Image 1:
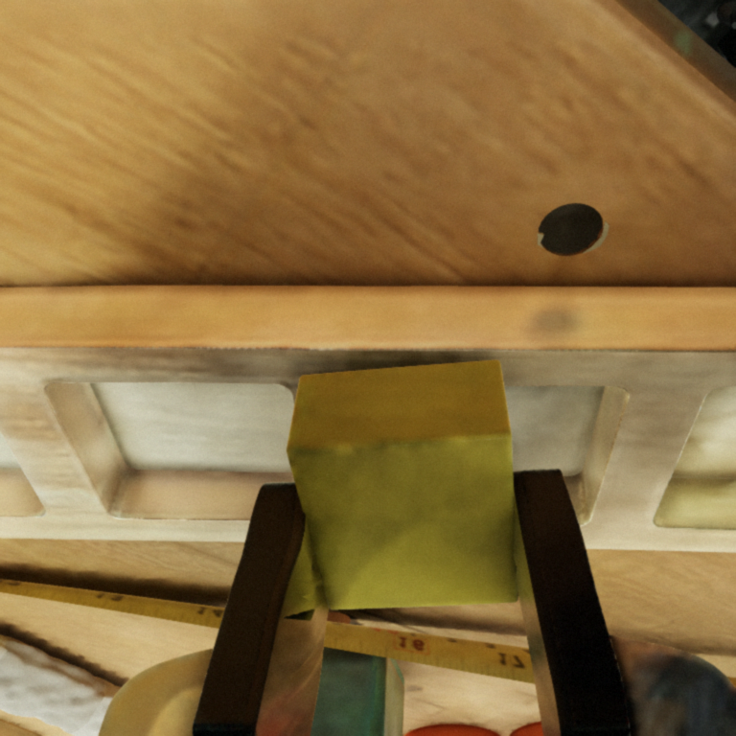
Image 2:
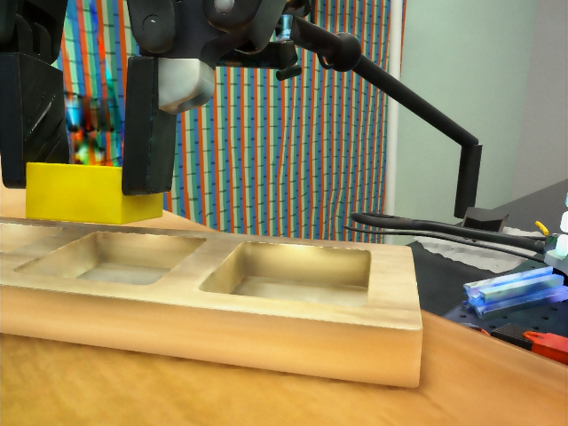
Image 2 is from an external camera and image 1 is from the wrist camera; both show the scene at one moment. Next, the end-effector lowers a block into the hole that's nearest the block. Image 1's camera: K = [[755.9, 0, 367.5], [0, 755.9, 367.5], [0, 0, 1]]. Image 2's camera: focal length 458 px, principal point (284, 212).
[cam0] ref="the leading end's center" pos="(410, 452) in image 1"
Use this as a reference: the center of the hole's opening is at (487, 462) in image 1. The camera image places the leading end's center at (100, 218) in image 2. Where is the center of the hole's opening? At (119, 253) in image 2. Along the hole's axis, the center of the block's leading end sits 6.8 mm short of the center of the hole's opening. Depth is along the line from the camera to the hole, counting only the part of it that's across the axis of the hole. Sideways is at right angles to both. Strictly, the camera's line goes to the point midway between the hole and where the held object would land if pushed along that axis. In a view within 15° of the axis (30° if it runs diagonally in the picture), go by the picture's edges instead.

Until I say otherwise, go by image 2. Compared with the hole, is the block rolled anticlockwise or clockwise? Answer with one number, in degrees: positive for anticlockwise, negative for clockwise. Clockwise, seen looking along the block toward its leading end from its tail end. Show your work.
Across its leading end, its midline runs from (57, 215) to (144, 220)
Matched to the hole, that would run from (60, 214) to (142, 221)
So it's rolled about 6° anticlockwise
=> +6

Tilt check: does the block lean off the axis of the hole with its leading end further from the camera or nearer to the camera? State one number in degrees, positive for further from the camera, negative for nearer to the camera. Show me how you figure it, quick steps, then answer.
If it were straight, the block would be seen about 76° from end-on
It's seen about 85° from end-on
Its tail end leans 85 - 76 = 9° further from the camera, so its leading end points nearer to the camera
=> -9

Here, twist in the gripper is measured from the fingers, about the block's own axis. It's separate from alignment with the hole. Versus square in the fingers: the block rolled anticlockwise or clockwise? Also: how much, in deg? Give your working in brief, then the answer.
Across its leading end, its midline runs from (57, 215) to (144, 220)
Square in the fingers, that would run from (58, 215) to (144, 220)
So it's rolled about 0°
=> 0°

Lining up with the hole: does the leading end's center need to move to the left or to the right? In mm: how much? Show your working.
Leading end at (100, 218), hole at (119, 253)
Gap along the axis ≈ 6.8 mm
Pushed straight in, it lands at (102, 239)
Its miss has a component of 15.6 px to the left
Scale that way ≈ 3.58 px/mm
Offset = 15.6 / 3.58 = 4.4 mm
=> 4.4 mm right

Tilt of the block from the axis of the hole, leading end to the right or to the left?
Left

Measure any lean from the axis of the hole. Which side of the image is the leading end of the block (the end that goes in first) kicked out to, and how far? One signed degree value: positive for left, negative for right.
6°

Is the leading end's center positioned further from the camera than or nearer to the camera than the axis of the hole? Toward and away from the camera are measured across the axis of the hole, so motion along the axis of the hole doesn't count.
Further

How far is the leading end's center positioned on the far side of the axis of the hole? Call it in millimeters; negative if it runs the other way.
+16.4

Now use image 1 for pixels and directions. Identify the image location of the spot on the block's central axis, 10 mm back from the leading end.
(410, 499)

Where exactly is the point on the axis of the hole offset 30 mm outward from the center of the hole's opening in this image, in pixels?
(500, 635)

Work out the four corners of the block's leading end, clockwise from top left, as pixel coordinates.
(299, 373), (500, 356), (508, 521), (336, 531)

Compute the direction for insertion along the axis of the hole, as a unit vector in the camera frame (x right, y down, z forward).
[0.05, -0.72, 0.70]

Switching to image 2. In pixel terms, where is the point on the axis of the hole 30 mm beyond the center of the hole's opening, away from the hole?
(111, 148)

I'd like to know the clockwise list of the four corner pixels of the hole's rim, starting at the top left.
(7, 271), (96, 230), (209, 239), (151, 286)

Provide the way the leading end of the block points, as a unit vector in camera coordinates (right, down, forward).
[-0.06, 1.00, 0.07]

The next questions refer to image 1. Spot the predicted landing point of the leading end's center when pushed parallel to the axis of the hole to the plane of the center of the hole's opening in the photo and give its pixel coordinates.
(411, 417)

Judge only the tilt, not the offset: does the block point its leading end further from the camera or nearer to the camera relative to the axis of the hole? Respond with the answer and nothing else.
Further

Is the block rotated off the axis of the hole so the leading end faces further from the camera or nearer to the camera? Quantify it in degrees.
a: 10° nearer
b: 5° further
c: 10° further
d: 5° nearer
c
